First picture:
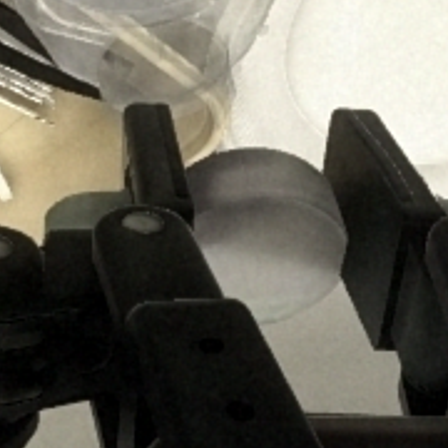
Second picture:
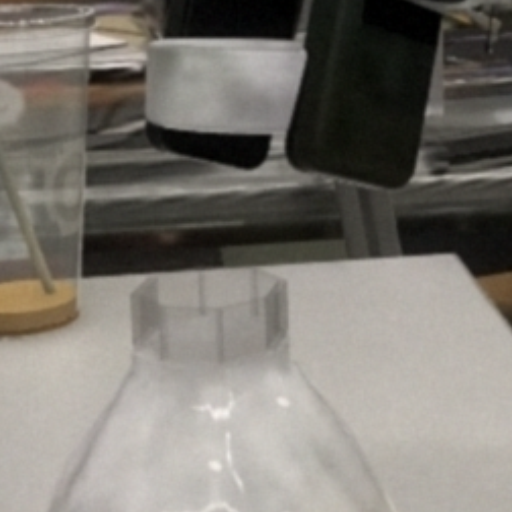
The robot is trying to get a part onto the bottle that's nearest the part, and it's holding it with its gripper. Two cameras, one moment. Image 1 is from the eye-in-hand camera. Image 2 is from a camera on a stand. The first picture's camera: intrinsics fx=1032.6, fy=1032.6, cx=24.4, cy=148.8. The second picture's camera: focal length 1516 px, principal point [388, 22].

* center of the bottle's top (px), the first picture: [168, 104]
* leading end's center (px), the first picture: [241, 213]
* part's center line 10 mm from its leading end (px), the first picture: [251, 258]
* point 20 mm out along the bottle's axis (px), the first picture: [181, 185]
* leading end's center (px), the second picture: [244, 123]
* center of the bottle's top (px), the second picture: [208, 286]
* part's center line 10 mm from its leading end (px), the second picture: [246, 56]
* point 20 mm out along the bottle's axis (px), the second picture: [204, 160]
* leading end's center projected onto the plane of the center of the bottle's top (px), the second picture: [250, 296]
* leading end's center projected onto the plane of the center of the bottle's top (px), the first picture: [218, 101]
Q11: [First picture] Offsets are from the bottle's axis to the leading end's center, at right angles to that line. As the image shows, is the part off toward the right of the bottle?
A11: Yes
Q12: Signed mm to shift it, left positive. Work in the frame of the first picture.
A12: 8.9 mm
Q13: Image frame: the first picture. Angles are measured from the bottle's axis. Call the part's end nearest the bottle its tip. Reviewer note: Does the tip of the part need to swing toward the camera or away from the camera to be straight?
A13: The tip needs to swing 6° toward the camera.
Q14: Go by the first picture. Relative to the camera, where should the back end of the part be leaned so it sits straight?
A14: Away from the camera
